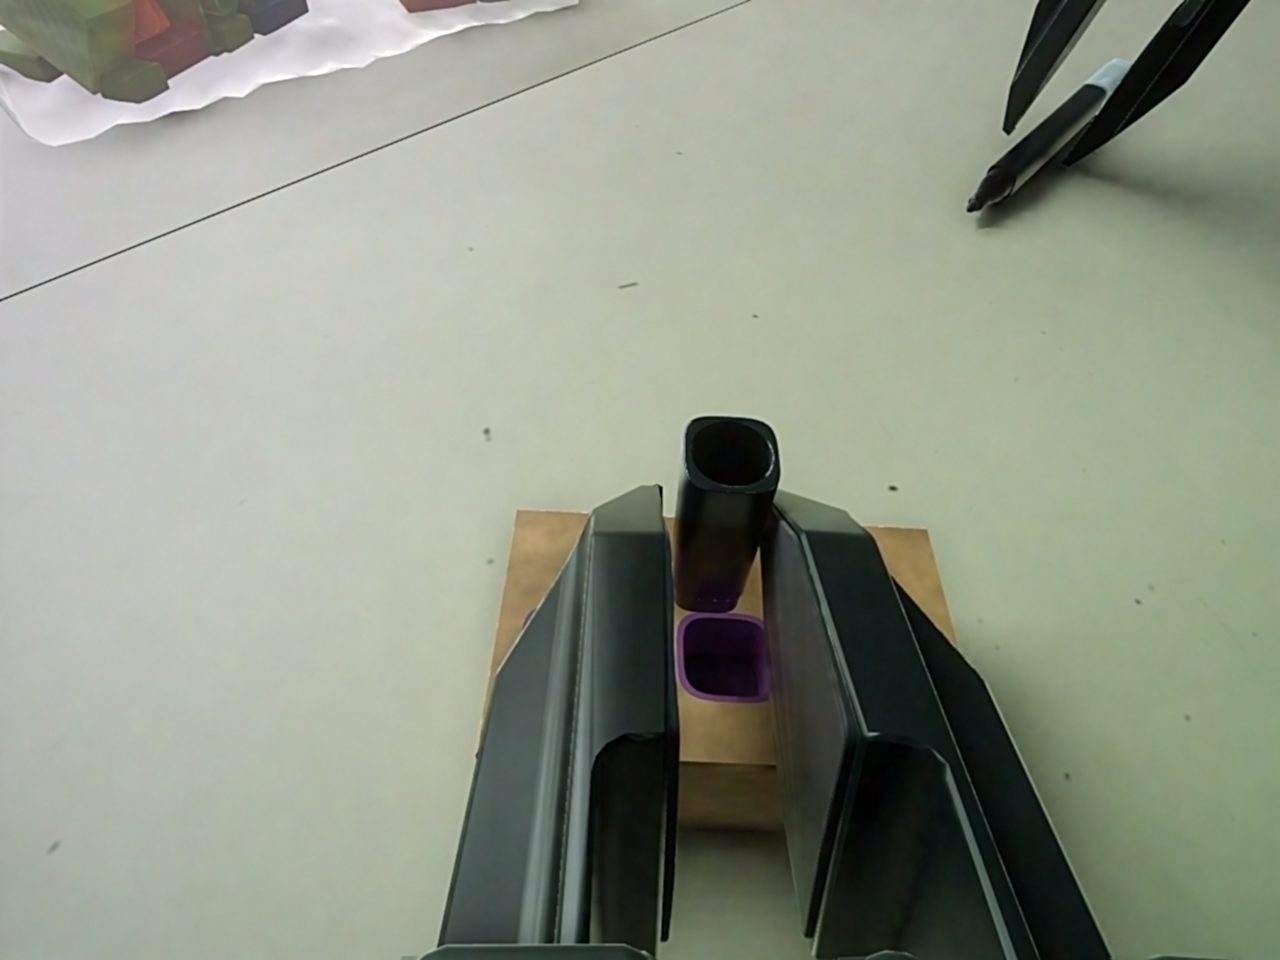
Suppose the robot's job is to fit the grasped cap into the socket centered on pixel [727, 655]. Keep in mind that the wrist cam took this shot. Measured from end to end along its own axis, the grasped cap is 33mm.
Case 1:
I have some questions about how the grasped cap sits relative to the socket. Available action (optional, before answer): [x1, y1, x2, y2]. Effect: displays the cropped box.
[490, 300, 1000, 810]
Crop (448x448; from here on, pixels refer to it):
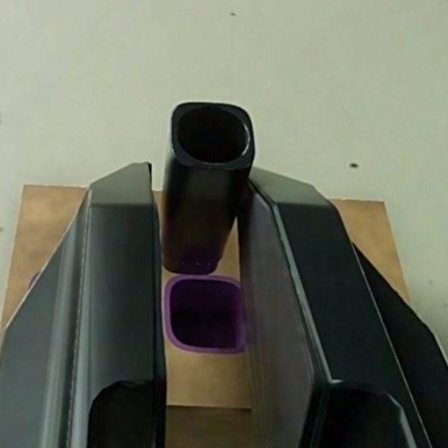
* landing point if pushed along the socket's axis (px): (183, 274)
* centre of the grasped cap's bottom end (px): (188, 250)

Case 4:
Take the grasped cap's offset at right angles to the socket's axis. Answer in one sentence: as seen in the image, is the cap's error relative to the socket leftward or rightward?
Its error is leftward.

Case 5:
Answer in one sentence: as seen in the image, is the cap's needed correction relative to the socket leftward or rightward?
Its needed correction is rightward.
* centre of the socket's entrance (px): (208, 312)
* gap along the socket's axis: 7.7 mm

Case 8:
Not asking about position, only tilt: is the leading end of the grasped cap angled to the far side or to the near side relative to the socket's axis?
far side

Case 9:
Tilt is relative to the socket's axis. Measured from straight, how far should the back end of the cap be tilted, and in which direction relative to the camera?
7°, away from the camera

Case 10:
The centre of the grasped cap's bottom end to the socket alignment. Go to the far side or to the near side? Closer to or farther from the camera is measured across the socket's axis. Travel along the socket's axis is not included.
near side

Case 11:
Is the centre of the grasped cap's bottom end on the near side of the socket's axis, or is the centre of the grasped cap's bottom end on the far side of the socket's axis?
far side
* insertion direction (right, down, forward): [-0.04, 0.66, 0.75]
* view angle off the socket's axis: 30 degrees
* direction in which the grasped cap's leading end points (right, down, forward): [-0.03, 0.56, 0.83]
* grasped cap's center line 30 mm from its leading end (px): (209, 147)
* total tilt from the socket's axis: 7 degrees
